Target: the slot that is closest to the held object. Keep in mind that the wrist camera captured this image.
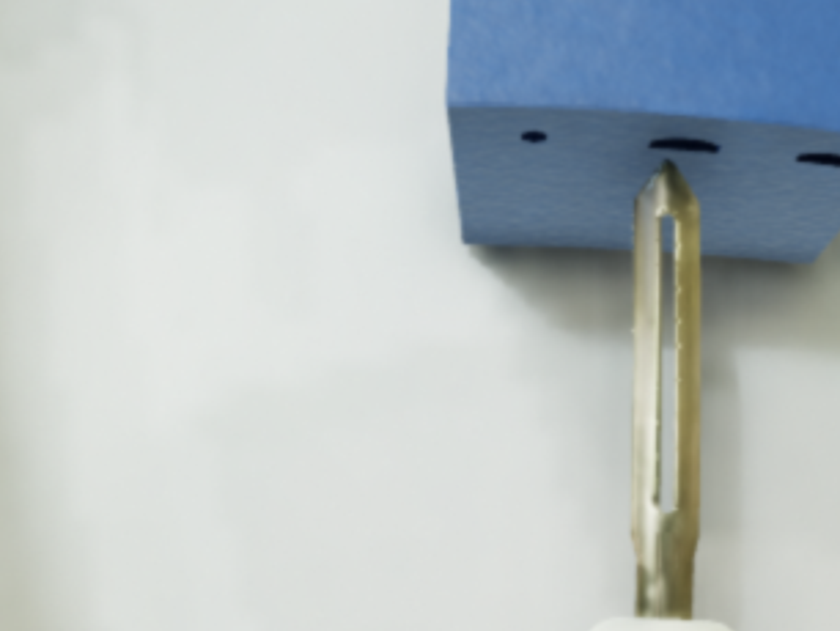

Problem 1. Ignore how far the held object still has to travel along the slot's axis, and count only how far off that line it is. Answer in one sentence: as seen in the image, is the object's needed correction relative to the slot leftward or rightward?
Its needed correction is rightward.
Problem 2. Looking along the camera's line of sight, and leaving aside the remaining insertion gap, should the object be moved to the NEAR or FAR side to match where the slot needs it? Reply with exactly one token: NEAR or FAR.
NEAR
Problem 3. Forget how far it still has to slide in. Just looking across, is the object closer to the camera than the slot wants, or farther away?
farther away
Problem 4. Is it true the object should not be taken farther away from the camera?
Yes
